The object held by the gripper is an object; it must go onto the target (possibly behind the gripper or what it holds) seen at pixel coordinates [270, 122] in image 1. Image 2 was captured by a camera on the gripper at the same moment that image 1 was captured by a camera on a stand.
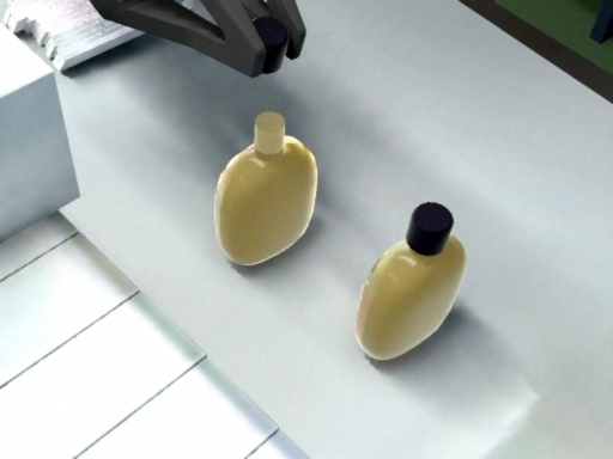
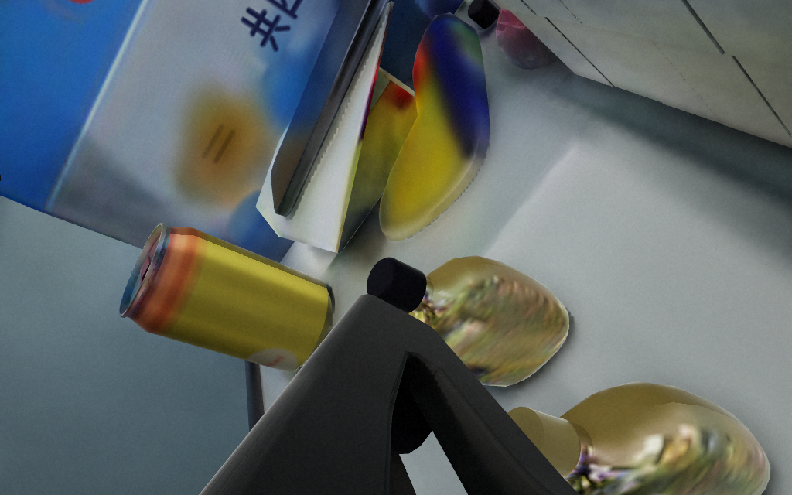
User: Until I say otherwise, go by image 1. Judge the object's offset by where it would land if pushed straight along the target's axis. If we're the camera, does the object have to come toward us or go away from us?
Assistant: toward us
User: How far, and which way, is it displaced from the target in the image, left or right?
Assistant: 3.9 mm left
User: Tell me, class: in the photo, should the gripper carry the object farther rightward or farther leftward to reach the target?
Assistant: It should carry it farther rightward.
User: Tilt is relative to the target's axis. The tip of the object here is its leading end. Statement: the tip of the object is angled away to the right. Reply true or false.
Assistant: false
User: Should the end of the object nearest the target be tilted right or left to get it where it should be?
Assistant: right
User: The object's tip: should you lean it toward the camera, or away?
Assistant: toward
